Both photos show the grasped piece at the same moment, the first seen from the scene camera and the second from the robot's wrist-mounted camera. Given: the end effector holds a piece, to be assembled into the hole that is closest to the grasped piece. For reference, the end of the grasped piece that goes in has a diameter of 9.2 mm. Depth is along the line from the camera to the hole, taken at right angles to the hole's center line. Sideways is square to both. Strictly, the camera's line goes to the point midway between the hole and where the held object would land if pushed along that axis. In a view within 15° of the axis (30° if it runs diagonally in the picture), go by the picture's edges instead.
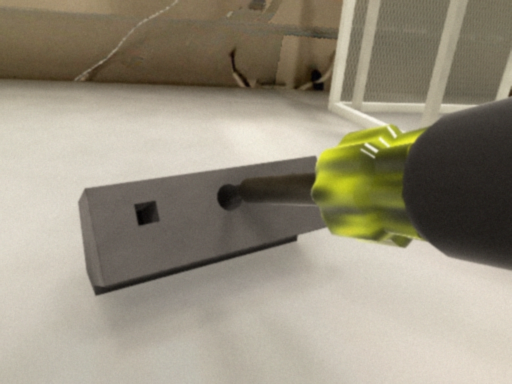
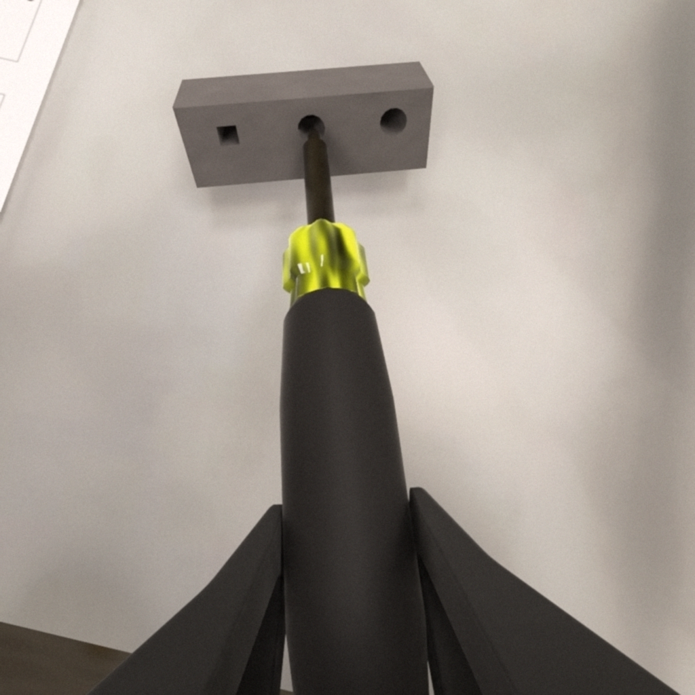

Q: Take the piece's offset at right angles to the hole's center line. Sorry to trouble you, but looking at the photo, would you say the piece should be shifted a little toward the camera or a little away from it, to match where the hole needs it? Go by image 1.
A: toward
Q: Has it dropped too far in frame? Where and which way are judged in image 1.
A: No
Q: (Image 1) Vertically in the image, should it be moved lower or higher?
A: Lower
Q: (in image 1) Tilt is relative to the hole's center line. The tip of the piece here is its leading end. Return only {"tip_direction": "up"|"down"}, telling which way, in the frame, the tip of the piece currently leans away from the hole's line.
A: {"tip_direction": "up"}
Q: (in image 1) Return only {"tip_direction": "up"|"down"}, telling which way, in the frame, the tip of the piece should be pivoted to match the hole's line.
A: {"tip_direction": "down"}
